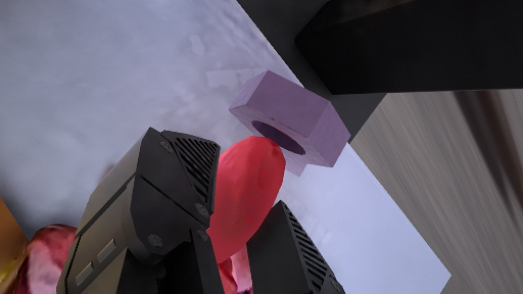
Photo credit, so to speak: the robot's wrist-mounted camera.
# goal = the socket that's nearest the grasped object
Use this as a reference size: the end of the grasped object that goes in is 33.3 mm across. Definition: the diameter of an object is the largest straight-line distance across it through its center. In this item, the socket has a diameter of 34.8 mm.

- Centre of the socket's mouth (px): (278, 138)
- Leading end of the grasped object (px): (272, 143)
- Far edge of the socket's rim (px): (274, 143)
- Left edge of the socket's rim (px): (251, 121)
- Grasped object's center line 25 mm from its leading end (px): (243, 181)
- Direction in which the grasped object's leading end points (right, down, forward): [0.59, -0.78, 0.22]
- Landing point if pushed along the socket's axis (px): (278, 133)

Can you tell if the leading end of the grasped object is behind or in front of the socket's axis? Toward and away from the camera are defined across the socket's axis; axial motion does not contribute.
In front

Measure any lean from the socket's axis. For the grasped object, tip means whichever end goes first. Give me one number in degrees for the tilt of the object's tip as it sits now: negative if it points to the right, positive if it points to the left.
-6°

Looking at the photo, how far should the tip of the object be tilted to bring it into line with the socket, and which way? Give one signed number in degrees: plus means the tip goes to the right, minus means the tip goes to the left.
-6°

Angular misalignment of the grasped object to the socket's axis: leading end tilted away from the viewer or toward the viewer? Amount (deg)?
3° away

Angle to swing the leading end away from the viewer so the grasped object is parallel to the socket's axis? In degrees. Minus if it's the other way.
-3
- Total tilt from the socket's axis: 6°
